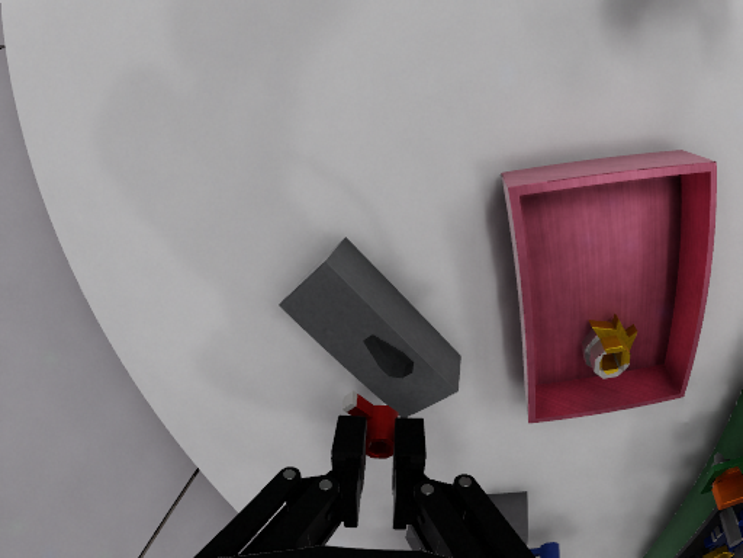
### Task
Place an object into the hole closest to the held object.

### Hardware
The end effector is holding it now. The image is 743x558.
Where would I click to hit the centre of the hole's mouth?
[388, 357]

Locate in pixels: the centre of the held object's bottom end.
[371, 409]

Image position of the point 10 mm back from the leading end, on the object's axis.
[369, 431]

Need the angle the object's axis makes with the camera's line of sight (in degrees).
48

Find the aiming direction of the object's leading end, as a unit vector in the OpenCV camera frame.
[0.06, -0.47, 0.88]

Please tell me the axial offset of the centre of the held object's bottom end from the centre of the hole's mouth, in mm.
25.5

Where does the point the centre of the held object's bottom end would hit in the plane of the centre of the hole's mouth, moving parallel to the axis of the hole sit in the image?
[386, 363]

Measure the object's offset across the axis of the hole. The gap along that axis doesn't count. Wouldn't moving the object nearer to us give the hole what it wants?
Yes

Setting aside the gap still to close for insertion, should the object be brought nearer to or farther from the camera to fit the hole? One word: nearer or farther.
nearer

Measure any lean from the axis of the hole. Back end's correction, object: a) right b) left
b
